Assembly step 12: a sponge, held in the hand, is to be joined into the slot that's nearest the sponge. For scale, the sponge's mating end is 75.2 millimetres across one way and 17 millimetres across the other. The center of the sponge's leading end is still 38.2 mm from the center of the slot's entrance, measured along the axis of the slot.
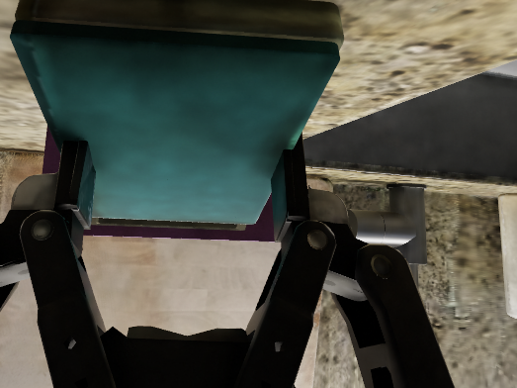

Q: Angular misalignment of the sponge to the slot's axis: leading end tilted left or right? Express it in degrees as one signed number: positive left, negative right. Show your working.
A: Leading end at (174,204)
50 mm back along its center line: (177,151)
If it were straight, that would be at (179,197)
The difference has a component of 2.1 px left
At about 2.88 px/mm, that's 2.1 / 2.88 = 0.7 mm
Its back end leans asin(0.7 / 50) = 1° that way, so its leading end points right
Answer: -1
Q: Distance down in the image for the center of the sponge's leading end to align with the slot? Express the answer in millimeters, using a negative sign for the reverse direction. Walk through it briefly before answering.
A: Leading end at (174,204), slot at (171,207)
Gap along the axis ≈ 38.2 mm
Pushed straight in, it lands at (172,207)
Its miss has a component of 0.5 px up in the image
Scale that way ≈ 1.89 px/mm
Offset = 0.5 / 1.89 = 0.3 mm
Answer: 0.3
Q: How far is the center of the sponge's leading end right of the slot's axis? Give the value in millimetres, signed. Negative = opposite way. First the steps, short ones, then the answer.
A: Leading end at (174,204), slot at (171,207)
Gap along the axis ≈ 38.2 mm
Pushed straight in, it lands at (172,207)
Its miss has a component of 1.5 px right
Scale that way ≈ 1.88 px/mm
Offset = 1.5 / 1.88 = 0.8 mm
Answer: 0.8
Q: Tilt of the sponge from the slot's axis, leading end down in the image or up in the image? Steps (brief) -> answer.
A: Leading end at (174,204)
50 mm back along its center line: (177,151)
If it were straight, that would be at (179,197)
The difference has a component of 46.7 px up in the image
At about 2.87 px/mm, that's 46.7 / 2.87 = 16.3 mm
Its back end leans asin(16.3 / 50) = 19° that way, so its leading end points down in the image
Answer: Down
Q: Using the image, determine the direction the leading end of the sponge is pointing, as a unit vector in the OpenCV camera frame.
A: [-0.09, 0.49, 0.87]
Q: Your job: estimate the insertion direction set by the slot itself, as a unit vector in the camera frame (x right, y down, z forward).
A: [-0.11, 0.18, 0.98]
